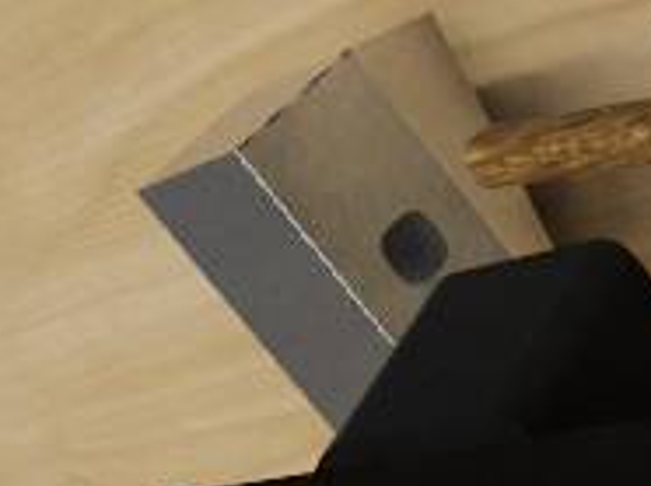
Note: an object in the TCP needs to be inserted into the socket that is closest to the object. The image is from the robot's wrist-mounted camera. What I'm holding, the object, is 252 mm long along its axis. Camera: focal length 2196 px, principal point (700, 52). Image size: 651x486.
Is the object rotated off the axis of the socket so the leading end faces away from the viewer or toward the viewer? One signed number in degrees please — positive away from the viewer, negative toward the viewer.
-3
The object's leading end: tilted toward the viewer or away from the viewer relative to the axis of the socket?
Toward
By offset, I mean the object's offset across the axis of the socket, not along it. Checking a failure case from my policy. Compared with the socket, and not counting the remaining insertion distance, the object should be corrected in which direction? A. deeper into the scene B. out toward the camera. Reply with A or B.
A
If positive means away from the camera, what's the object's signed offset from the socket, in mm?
-1.1 mm
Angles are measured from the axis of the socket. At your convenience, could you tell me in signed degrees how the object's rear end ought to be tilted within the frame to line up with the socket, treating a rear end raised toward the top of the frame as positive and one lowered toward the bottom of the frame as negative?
+6°
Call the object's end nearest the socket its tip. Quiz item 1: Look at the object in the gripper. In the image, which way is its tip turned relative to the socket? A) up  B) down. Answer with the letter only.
A
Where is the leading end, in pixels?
(486, 157)
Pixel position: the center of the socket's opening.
(414, 248)
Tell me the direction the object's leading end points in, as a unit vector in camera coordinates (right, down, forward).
[-0.66, 0.13, 0.74]
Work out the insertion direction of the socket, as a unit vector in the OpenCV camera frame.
[-0.59, 0.21, 0.78]
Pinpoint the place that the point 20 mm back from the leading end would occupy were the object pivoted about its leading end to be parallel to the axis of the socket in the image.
(571, 129)
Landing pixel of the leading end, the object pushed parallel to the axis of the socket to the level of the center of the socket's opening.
(390, 190)
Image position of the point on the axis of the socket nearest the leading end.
(513, 219)
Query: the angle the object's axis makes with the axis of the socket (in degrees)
6
